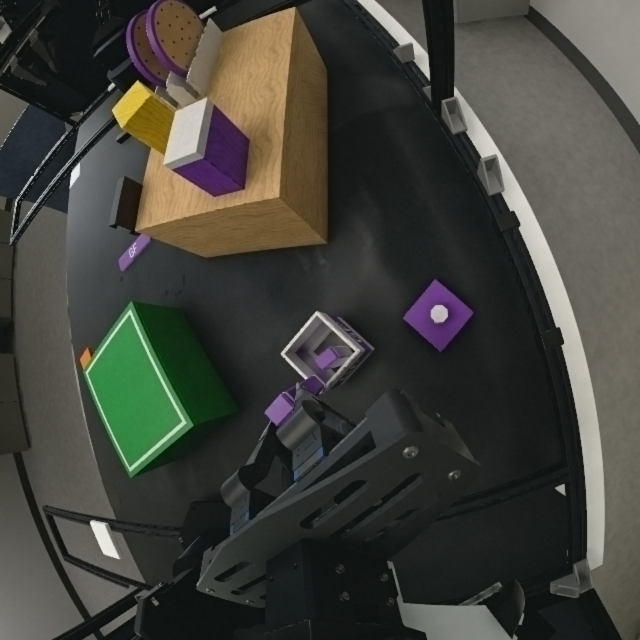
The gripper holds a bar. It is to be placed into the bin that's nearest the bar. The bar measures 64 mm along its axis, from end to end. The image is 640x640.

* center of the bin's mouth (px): (318, 352)
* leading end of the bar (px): (313, 387)
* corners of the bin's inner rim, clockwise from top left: (316, 315), (355, 351), (320, 390), (284, 353)
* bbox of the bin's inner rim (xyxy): [284, 315, 355, 390]
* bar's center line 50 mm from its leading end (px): (288, 404)
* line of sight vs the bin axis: 18.7 deg
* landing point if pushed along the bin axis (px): (319, 385)
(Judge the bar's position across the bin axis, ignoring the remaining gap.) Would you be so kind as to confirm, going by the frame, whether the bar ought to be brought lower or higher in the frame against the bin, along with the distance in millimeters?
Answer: Higher, 26.4 mm
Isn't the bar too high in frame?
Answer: No
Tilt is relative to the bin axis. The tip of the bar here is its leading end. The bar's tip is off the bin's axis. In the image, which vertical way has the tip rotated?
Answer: Up
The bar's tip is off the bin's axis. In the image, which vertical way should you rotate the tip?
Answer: Down
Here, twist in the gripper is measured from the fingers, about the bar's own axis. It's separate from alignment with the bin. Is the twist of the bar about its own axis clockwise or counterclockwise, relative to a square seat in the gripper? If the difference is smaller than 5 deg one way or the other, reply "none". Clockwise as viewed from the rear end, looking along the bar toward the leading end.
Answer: none
